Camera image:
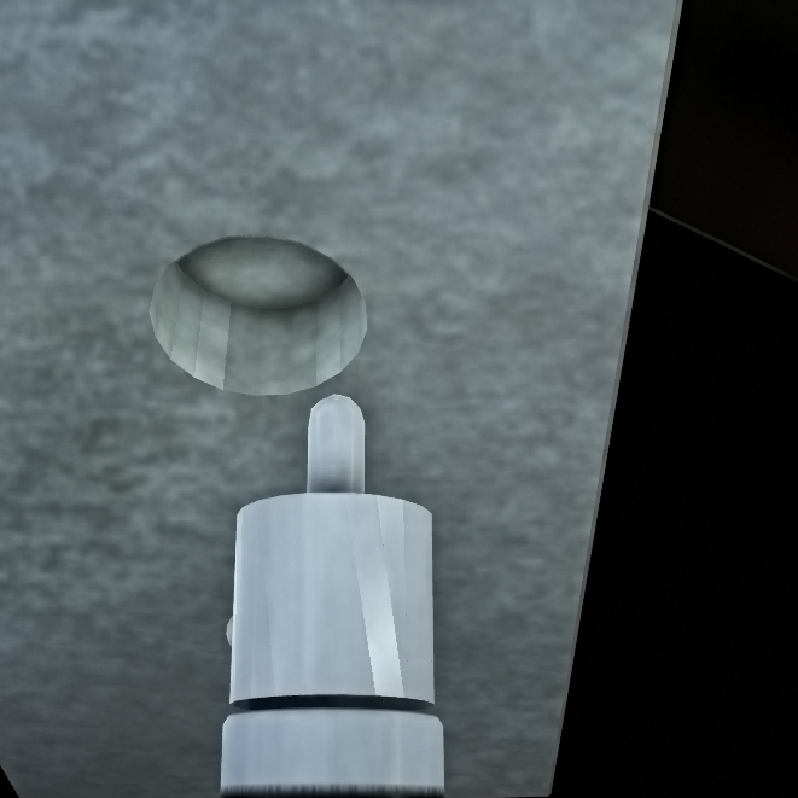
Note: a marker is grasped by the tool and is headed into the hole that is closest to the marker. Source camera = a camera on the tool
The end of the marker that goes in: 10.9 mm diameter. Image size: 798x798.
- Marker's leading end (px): (336,396)
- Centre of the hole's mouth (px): (259,320)
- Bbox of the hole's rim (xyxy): [150, 234, 367, 395]
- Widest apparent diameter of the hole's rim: 217 px
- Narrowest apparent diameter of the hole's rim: 159 px
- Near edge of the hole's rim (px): (260,234)
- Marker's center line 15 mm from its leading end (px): (334,654)
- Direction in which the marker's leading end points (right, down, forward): [0.00, -0.95, 0.31]
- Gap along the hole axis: 16.5 mm
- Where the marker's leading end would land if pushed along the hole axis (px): (338,220)

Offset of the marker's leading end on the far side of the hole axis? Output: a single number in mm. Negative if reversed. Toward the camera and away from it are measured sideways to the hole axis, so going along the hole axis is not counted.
-9.6

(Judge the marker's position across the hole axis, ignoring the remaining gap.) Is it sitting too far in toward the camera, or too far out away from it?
Too far in toward the camera

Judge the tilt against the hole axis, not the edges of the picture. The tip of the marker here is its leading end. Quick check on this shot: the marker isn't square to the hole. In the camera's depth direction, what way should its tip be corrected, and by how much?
Away from the camera, 24°

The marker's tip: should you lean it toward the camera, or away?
away

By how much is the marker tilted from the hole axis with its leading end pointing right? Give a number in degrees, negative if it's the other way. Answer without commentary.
-1
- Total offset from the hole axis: 10.9 mm
